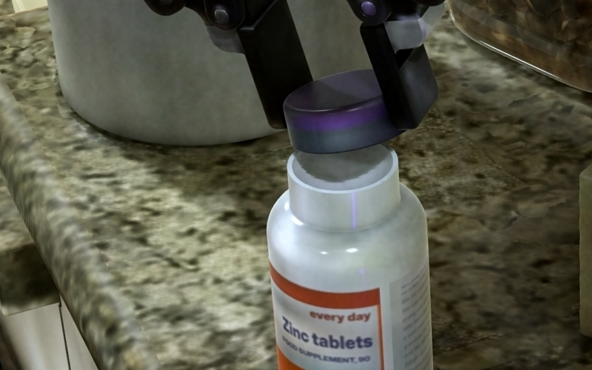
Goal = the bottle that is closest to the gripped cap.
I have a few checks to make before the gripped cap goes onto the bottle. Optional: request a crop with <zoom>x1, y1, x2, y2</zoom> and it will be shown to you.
<zoom>190, 0, 470, 280</zoom>
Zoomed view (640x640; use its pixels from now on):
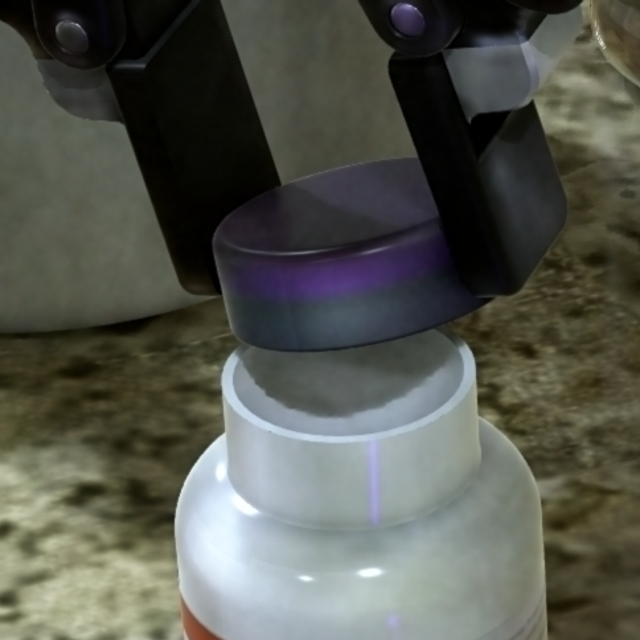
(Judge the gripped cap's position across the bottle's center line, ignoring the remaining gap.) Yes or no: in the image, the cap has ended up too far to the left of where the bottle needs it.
No
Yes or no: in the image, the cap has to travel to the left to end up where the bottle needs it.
Yes
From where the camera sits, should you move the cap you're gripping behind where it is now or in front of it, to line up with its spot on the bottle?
In front
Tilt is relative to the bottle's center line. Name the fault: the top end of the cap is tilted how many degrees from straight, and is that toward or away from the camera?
13 degrees away from the camera
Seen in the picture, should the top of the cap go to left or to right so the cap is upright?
right
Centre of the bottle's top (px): [348, 373]
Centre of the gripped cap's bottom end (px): [374, 299]
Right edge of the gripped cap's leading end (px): [518, 269]
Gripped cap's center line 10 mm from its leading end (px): [359, 229]
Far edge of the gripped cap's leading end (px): [376, 254]
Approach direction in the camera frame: [0.07, 0.84, 0.54]
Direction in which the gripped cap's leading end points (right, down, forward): [0.21, 0.92, 0.32]
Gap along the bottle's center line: 5.8 mm
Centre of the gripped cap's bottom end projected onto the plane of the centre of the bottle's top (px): [376, 336]
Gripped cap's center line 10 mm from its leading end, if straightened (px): [370, 235]
